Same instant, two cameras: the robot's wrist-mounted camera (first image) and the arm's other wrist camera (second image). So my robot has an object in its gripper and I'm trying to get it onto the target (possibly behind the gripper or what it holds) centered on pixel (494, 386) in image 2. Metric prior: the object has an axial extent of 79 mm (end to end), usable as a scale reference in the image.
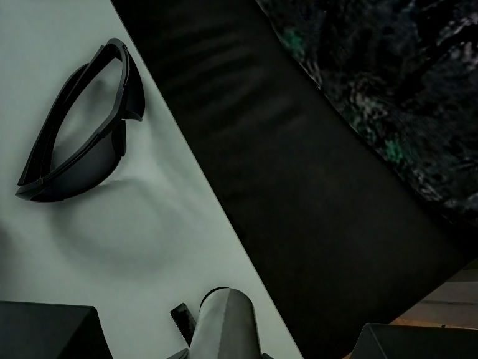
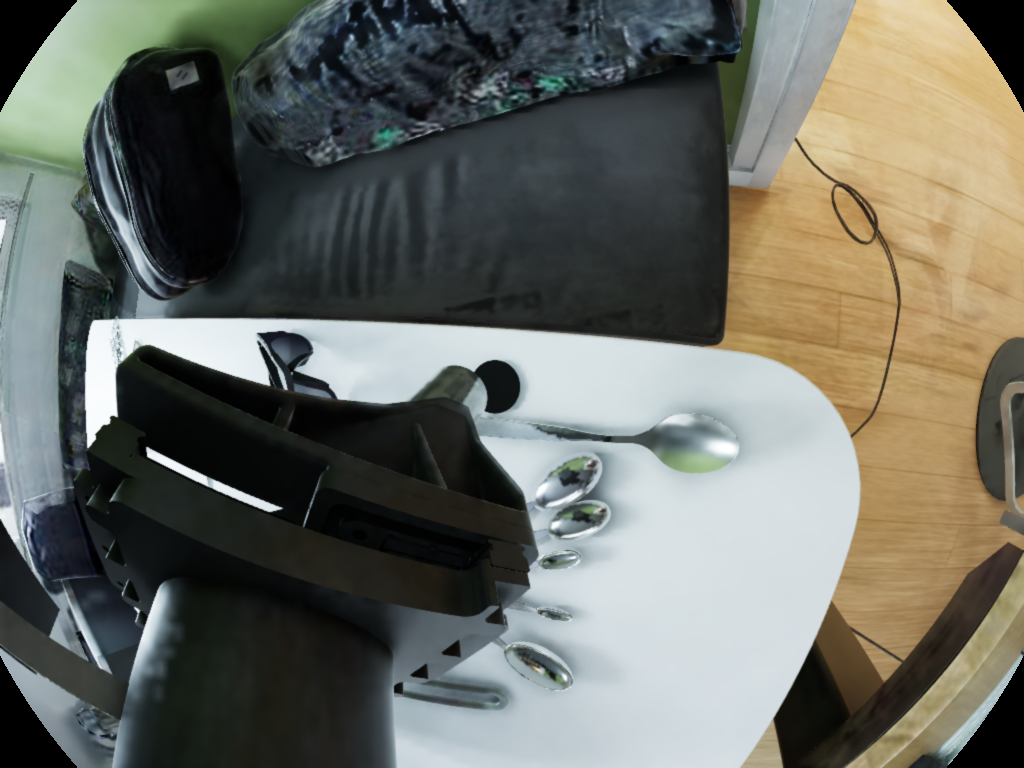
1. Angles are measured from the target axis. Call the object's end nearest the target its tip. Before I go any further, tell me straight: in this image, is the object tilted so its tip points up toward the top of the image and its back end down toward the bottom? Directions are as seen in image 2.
Yes
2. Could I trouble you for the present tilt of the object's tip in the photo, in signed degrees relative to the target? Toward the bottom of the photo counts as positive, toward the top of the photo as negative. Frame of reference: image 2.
-20°
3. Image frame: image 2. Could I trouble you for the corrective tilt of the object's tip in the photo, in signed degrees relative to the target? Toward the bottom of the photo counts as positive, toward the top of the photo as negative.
+20°
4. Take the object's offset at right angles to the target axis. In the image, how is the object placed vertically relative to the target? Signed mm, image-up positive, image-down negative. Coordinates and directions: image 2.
-3.7 mm
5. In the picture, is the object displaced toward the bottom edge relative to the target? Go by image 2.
Yes
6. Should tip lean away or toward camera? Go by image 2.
toward
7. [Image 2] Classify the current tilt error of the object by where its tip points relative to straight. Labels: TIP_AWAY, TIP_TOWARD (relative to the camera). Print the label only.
TIP_AWAY
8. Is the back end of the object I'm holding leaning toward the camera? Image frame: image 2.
Yes.
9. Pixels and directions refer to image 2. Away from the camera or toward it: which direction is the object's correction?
Toward the camera.
